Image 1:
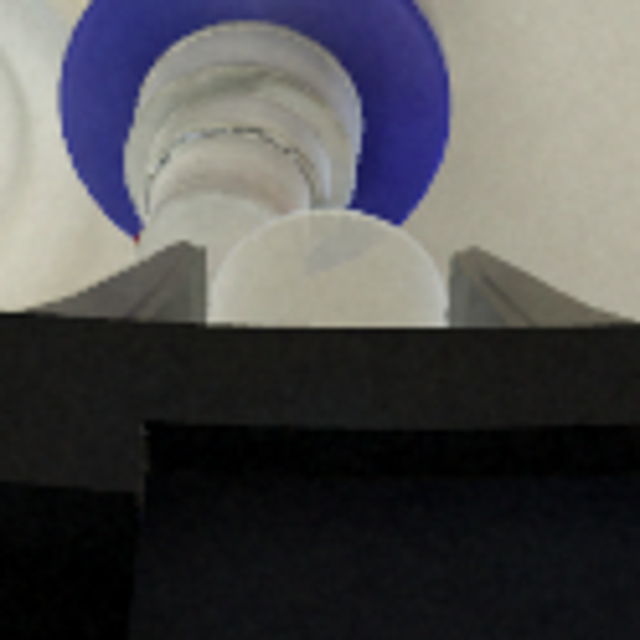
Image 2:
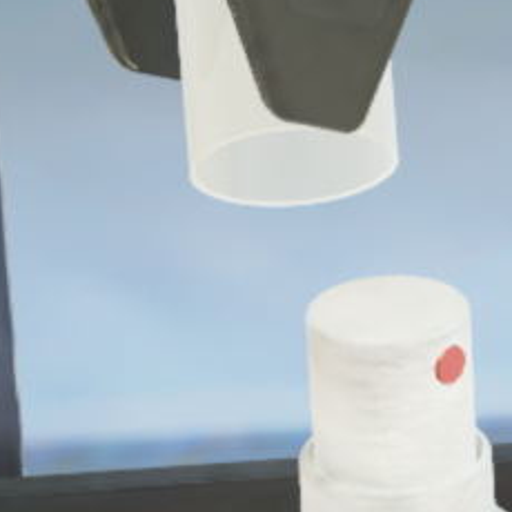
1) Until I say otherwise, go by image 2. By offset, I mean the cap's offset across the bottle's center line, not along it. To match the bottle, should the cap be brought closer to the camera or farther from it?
Closer
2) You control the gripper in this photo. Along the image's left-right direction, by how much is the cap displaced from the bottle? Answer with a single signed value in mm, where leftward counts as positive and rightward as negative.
+8.9 mm
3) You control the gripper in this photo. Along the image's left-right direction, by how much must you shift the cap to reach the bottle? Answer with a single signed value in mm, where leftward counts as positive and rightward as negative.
-8.9 mm
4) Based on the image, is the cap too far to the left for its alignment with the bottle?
Yes
